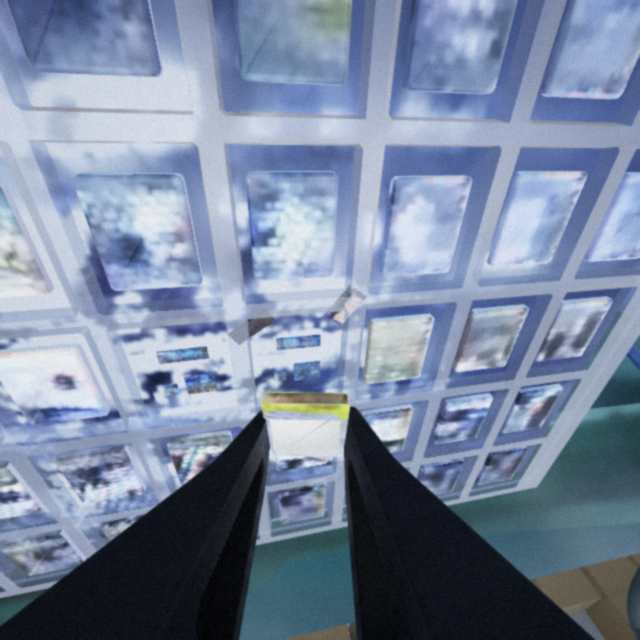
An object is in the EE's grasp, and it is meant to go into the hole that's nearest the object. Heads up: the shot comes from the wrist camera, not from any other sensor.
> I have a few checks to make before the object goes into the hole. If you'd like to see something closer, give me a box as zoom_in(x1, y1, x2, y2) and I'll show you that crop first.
zoom_in(170, 250, 450, 530)
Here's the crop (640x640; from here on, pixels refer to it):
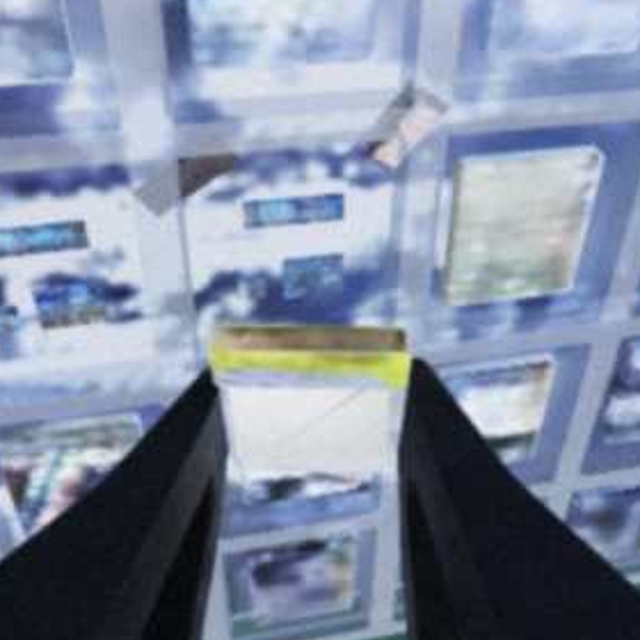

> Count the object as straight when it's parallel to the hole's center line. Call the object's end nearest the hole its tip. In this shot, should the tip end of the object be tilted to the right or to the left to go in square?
It should be tilted to the left.

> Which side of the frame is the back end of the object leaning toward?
Left

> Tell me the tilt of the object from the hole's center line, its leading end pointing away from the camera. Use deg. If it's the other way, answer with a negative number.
-8

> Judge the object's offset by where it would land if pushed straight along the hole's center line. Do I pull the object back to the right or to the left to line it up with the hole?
right

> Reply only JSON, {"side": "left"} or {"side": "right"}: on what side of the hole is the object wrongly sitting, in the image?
{"side": "left"}

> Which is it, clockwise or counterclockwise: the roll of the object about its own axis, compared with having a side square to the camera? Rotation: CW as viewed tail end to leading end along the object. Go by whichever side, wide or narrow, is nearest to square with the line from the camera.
Counterclockwise

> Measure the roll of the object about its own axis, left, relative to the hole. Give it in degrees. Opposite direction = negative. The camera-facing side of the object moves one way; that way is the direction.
+3

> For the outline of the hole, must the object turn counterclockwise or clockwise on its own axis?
Clockwise

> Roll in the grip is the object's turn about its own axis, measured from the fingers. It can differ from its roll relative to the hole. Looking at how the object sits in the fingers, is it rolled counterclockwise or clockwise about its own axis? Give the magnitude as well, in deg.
3° counterclockwise

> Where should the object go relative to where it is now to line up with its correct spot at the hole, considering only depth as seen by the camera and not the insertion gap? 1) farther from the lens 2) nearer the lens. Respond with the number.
2

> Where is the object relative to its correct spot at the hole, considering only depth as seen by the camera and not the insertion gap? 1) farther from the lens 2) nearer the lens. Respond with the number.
1
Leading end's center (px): [314, 387]
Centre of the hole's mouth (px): [295, 266]
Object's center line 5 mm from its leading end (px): [312, 419]
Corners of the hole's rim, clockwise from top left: [170, 158], [411, 138], [393, 350], [196, 377]
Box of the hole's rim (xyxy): [170, 138, 411, 377]
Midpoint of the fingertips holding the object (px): [314, 393]
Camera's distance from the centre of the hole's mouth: 12.5 cm
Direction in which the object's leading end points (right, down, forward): [0.02, -0.67, 0.74]
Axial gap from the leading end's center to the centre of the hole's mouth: 22 mm
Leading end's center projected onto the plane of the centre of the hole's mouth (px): [293, 288]
